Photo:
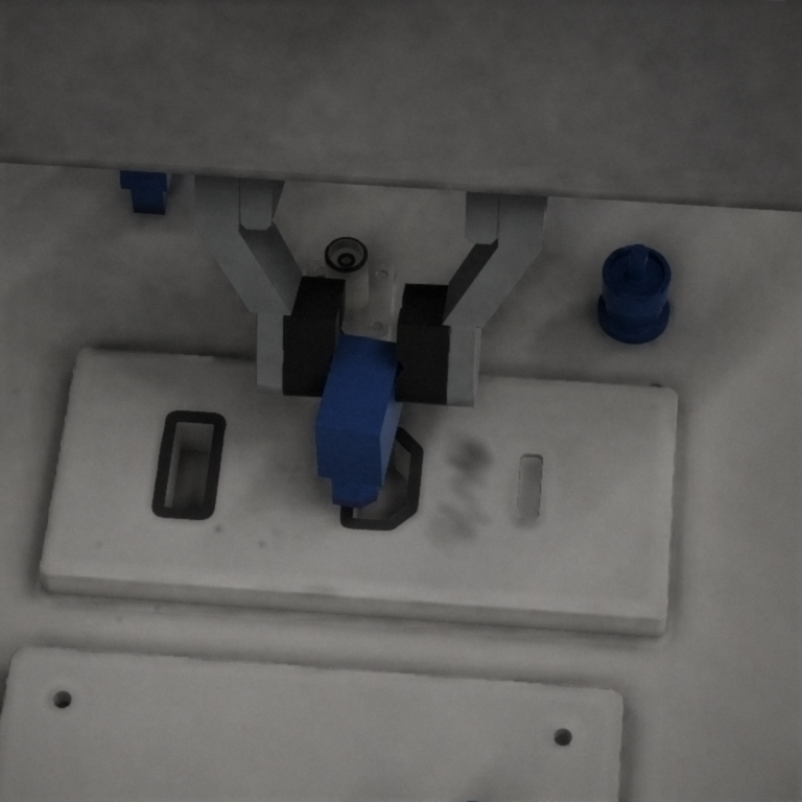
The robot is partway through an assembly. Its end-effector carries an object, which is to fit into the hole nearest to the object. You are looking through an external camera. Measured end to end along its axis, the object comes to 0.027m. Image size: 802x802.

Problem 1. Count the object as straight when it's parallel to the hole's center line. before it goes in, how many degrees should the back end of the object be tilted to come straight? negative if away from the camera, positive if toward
+3.8°
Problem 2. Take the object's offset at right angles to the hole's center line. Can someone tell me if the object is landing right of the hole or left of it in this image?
It's landing left of it.
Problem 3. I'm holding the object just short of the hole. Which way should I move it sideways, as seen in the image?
Right.
